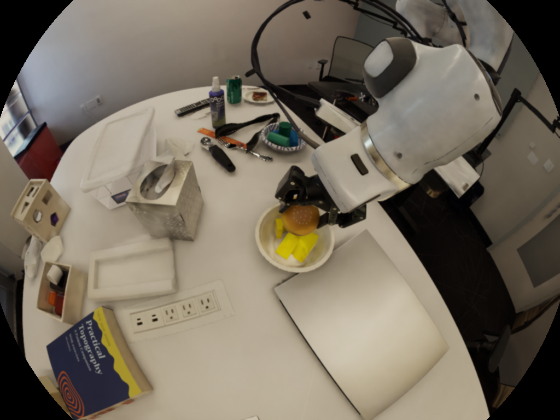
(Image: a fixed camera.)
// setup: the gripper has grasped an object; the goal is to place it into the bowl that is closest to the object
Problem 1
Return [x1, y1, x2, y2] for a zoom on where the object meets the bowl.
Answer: [220, 130, 380, 290]
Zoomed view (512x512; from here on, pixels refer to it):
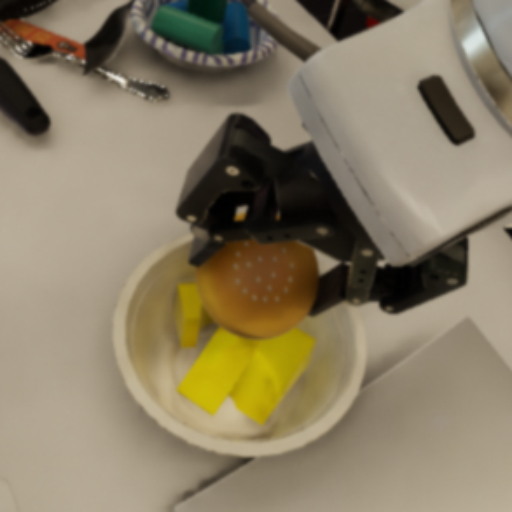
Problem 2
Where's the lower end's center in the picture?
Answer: (256,275)
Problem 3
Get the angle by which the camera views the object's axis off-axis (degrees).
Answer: 19
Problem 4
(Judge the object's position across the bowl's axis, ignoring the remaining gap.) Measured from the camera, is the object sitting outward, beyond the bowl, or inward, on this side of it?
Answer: Outward
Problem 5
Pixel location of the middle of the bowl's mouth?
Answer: (243,330)
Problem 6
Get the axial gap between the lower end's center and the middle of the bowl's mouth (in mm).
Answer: 27.3
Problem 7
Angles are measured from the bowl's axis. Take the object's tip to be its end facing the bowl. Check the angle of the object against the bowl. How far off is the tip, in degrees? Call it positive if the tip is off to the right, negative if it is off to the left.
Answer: -15°
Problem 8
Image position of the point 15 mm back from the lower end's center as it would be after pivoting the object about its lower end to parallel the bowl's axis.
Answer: (261,260)
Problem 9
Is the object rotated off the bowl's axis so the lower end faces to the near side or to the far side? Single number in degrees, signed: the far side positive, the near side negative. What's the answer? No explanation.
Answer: 22
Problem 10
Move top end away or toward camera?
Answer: away
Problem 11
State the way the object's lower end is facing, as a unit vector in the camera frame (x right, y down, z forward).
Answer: [-0.21, 0.15, 0.97]
